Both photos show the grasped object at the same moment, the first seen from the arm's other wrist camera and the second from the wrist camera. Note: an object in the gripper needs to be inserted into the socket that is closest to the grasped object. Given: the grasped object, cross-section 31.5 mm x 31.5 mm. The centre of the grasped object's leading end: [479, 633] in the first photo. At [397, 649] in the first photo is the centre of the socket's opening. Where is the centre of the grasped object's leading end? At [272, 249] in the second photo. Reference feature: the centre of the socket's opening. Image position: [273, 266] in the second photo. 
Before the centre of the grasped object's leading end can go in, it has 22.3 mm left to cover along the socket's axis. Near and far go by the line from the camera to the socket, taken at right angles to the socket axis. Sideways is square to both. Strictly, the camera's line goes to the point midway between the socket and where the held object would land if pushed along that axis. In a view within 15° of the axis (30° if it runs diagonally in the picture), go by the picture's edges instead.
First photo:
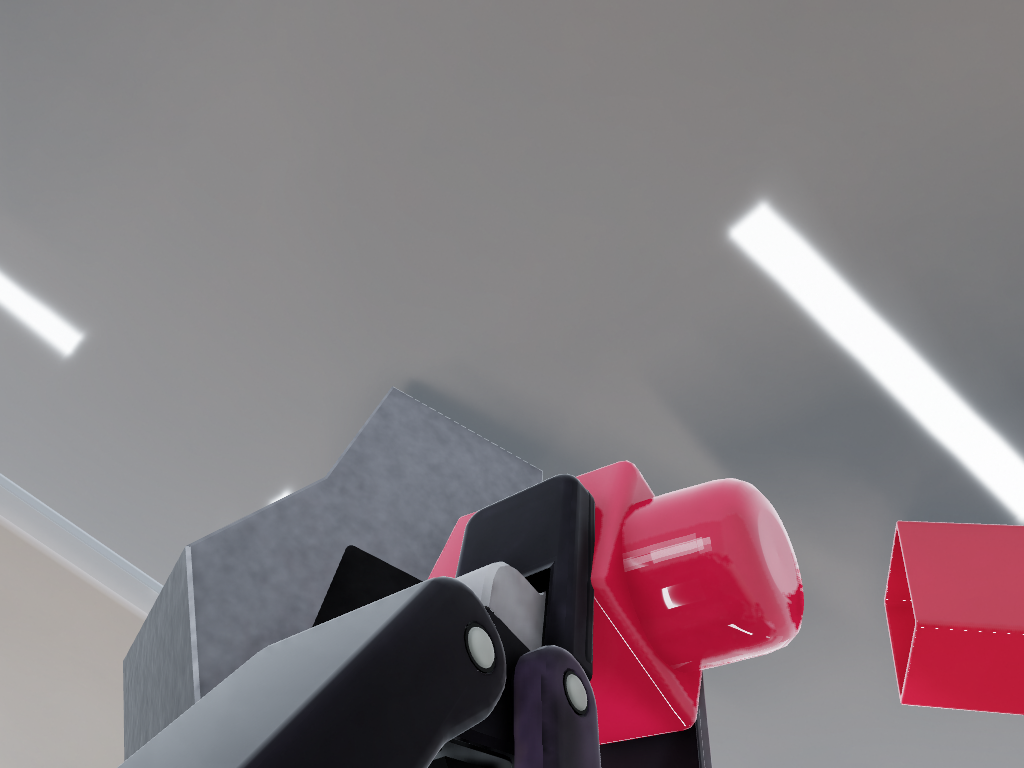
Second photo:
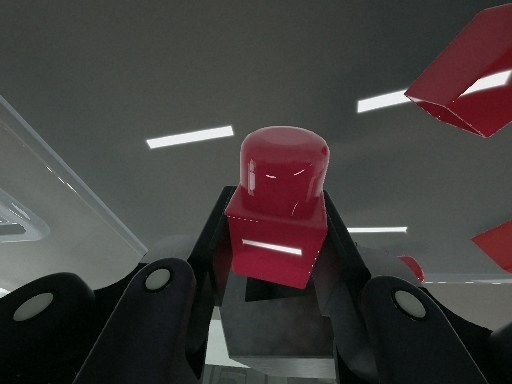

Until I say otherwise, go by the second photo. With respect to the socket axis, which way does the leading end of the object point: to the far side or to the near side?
far side
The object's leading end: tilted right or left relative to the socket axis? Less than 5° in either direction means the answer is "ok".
left
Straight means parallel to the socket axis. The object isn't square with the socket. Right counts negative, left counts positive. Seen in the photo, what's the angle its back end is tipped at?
-21°
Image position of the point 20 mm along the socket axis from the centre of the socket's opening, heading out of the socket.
[260, 247]
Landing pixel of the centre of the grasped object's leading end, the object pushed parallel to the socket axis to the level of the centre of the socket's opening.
[286, 271]
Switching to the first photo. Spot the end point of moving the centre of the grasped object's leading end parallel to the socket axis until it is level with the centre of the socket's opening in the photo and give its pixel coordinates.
[425, 682]
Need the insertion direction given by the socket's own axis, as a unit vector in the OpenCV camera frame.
[-0.50, 0.61, 0.61]
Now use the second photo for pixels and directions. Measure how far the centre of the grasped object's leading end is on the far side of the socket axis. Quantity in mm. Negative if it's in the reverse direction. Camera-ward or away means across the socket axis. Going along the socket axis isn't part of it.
-7.2
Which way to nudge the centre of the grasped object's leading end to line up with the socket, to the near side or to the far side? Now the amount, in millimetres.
7.2 mm to the far side
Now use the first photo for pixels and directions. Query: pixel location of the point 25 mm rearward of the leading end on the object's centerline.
[596, 602]
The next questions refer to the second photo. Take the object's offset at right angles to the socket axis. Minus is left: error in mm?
4.6 mm
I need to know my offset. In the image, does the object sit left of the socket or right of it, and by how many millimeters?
Right of it, 4.6 mm
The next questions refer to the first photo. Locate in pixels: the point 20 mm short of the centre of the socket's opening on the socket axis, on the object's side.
[442, 603]
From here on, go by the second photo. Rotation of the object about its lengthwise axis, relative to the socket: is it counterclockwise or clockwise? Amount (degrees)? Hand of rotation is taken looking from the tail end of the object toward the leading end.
9° clockwise
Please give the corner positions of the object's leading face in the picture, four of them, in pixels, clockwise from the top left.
[249, 220], [305, 230], [305, 290], [231, 273]
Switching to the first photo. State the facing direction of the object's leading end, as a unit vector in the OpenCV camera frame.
[-0.81, 0.35, 0.48]
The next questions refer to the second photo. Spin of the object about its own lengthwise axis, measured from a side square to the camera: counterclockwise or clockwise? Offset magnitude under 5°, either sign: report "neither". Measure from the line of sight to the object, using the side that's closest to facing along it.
neither
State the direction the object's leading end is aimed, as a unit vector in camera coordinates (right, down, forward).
[0.00, 0.79, 0.62]
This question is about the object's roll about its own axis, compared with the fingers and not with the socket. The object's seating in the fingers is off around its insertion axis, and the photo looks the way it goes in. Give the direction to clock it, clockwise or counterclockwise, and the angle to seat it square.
counterclockwise, 8°
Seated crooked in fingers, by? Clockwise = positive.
+8°
